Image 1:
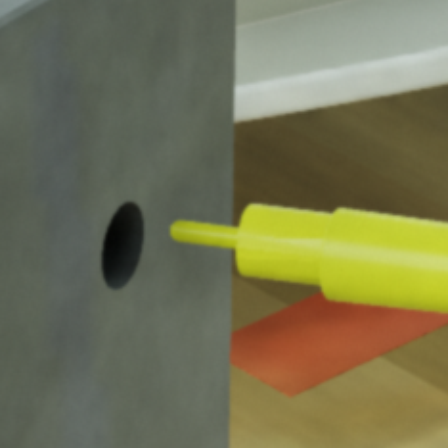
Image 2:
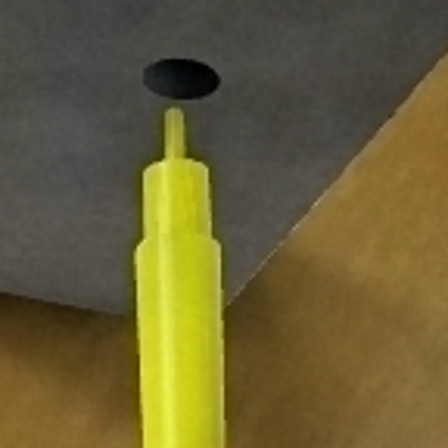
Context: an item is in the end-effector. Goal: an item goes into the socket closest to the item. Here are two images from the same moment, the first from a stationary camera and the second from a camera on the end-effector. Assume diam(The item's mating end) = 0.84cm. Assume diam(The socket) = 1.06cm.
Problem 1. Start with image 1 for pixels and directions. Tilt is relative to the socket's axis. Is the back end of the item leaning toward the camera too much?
No
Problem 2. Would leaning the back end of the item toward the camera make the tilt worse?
No
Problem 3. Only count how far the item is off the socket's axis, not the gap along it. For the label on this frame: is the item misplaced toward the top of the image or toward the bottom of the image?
Top
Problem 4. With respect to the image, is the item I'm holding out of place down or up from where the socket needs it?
up
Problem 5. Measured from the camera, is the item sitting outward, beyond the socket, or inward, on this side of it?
Inward
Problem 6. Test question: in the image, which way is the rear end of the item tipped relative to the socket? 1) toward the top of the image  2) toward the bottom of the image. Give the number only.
1
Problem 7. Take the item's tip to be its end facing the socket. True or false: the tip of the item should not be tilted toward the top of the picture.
False
